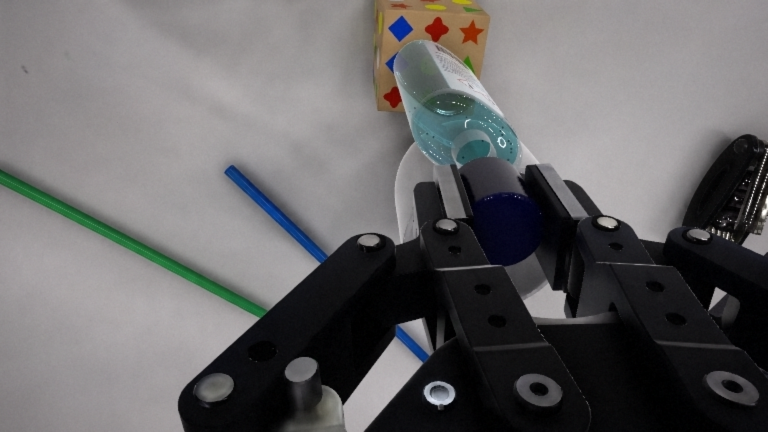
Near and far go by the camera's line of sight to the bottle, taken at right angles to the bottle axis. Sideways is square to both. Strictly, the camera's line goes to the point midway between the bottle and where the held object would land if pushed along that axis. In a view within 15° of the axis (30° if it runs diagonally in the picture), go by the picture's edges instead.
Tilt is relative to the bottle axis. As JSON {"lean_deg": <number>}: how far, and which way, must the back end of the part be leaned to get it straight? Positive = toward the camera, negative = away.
{"lean_deg": -3.4}
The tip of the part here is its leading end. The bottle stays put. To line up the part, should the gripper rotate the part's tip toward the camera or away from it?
Rotate the tip 3.4° toward the camera.
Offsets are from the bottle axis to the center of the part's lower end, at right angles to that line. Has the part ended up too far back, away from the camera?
No
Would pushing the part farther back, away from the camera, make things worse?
No
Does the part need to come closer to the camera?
No.
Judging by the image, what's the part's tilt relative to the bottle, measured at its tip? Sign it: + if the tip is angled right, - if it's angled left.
1.8°
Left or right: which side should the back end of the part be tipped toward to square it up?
Right
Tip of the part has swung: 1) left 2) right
2
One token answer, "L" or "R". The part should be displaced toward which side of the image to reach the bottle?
R
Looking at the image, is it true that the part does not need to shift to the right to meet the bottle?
No
